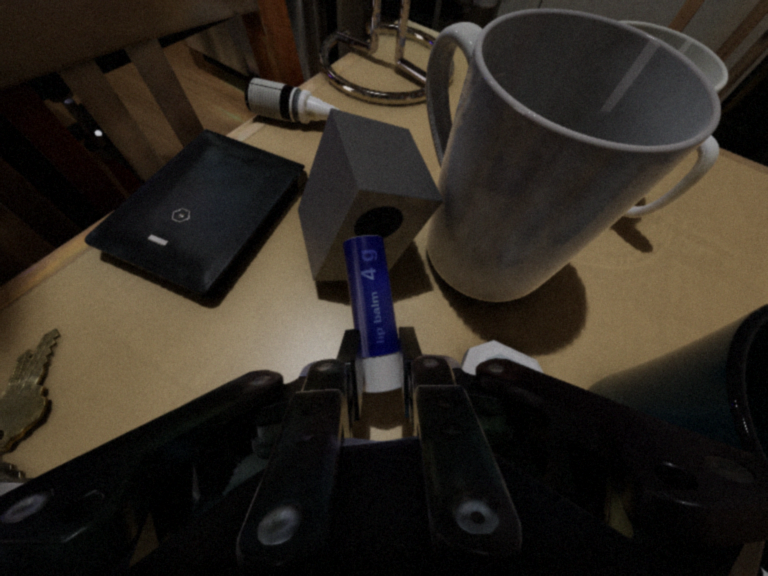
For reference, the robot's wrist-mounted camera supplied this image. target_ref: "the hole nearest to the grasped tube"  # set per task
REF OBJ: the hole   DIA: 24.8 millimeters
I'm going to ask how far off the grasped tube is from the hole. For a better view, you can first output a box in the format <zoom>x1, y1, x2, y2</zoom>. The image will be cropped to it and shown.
<zoom>220, 120, 490, 390</zoom>
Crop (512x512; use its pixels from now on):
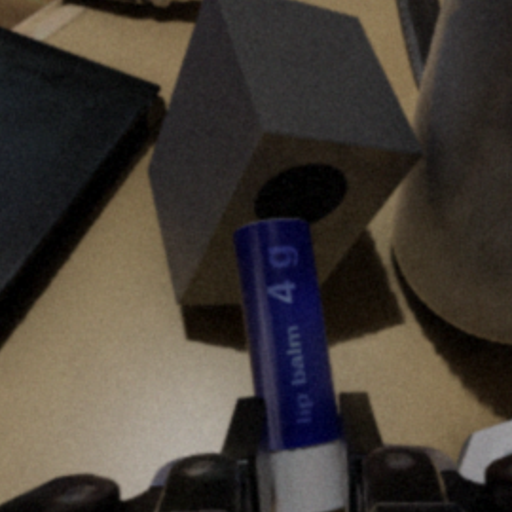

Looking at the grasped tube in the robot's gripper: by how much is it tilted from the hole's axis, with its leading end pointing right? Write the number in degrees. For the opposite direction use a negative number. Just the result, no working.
10

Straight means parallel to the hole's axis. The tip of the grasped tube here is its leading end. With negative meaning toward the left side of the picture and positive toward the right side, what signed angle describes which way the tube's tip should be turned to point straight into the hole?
-10°

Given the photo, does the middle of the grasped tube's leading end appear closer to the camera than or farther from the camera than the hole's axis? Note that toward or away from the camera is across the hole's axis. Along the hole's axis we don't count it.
closer

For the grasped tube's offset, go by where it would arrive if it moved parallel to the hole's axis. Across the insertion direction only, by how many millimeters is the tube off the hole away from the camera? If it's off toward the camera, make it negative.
-4.6 mm

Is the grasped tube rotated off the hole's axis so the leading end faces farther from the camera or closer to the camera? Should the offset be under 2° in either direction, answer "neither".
closer

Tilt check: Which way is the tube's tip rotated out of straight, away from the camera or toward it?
The tip is rotated 20° toward the camera.

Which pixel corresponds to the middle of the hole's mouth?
(301, 198)

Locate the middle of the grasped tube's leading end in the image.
(270, 228)

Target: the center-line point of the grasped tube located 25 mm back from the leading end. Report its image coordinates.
(285, 329)

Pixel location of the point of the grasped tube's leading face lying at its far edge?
(277, 237)

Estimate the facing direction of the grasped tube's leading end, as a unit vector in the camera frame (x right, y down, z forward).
[-0.15, -0.98, 0.11]

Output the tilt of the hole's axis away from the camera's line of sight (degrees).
53

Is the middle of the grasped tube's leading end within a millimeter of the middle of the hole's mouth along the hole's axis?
no

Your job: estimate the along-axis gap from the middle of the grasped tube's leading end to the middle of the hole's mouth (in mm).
9.3

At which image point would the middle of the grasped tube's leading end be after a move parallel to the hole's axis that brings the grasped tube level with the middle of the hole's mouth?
(261, 199)

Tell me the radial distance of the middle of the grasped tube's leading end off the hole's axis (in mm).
10.7
